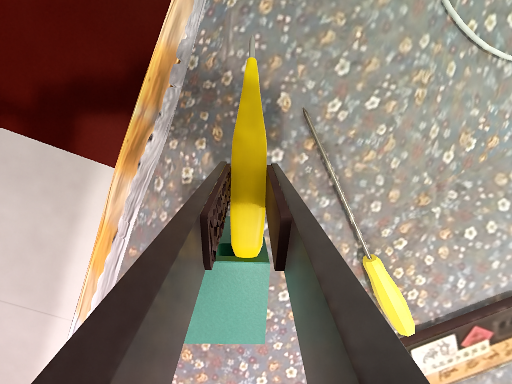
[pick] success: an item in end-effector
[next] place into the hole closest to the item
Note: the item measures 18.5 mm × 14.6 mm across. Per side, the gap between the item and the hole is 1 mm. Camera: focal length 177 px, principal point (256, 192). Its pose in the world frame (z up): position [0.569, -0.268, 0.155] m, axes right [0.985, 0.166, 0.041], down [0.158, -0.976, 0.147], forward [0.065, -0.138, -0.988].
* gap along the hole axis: 2 mm

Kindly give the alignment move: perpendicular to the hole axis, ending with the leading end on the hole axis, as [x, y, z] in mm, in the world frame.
[-7.7, -0.9, -8.8]

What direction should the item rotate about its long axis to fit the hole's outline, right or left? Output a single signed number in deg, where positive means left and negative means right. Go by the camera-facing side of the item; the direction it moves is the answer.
1.4
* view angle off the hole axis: 63.6°
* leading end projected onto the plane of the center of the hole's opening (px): (246, 257)
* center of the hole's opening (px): (233, 249)

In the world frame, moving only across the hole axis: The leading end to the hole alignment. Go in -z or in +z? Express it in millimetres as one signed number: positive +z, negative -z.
-9
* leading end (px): (246, 253)

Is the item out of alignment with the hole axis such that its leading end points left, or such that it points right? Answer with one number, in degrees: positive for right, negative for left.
0.9

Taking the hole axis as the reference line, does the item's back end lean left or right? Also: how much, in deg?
left, 0.9°

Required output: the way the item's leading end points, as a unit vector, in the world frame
[0.13, -0.99, 0.03]

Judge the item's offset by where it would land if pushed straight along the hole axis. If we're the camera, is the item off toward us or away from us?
toward us

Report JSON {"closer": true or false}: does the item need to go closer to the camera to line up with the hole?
{"closer": false}
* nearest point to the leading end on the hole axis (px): (233, 245)
